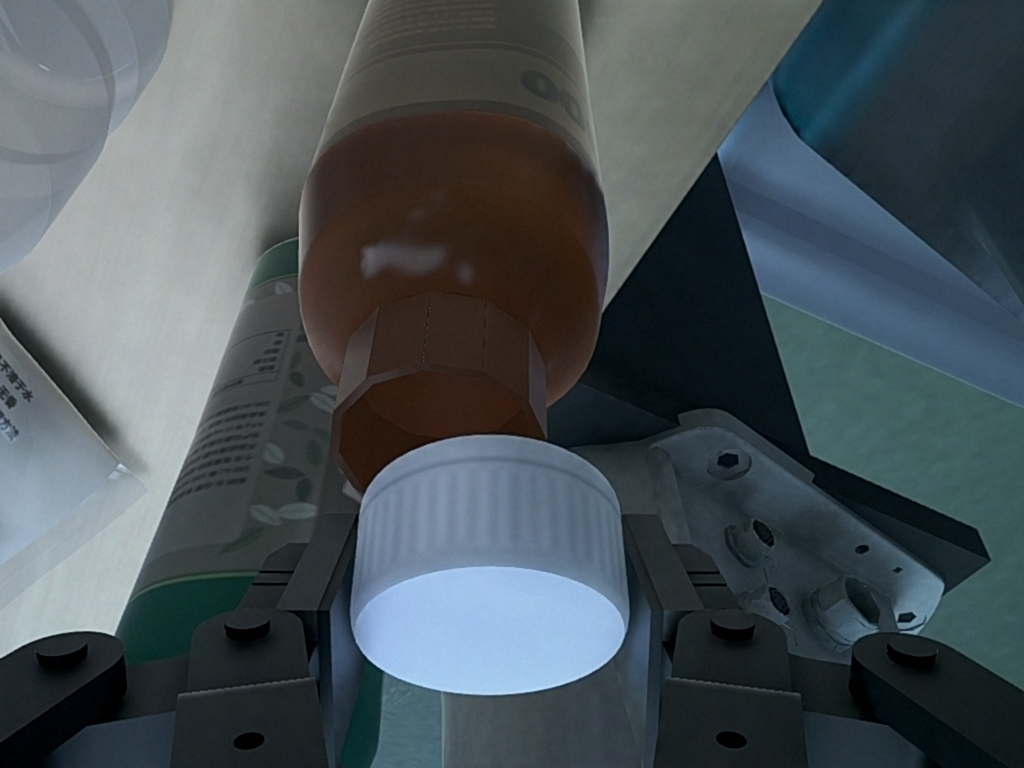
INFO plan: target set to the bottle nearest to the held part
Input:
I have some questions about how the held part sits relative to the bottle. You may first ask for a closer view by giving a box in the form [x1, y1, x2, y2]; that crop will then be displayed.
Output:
[100, 158, 710, 768]
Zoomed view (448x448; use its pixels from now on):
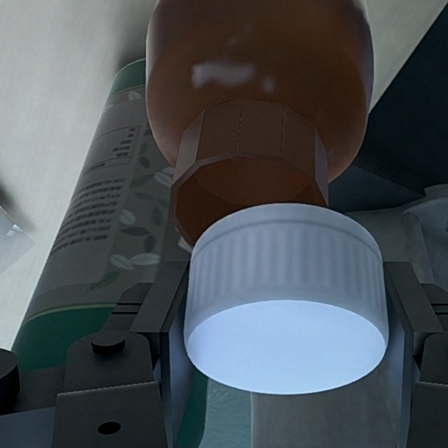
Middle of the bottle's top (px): (247, 211)
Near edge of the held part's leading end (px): (293, 199)
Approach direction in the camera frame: [0.01, -0.66, 0.75]
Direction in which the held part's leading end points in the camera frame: [-0.01, -0.75, 0.67]
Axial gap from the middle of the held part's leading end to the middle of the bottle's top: 7 mm
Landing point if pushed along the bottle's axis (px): (287, 234)

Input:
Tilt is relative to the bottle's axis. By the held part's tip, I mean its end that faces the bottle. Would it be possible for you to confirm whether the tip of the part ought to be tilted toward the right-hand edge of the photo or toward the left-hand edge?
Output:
It ought to be tilted toward the right-hand edge.

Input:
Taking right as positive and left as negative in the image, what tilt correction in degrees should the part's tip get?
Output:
2°

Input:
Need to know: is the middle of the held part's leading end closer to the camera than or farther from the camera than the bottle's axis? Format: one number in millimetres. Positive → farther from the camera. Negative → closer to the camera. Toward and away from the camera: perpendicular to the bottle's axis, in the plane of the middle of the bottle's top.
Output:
+6

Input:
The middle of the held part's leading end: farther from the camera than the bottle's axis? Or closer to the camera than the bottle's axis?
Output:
Farther

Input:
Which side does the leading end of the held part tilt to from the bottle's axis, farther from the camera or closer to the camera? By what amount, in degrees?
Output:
7 degrees closer

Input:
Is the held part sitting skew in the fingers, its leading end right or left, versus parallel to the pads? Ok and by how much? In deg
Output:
0 degrees
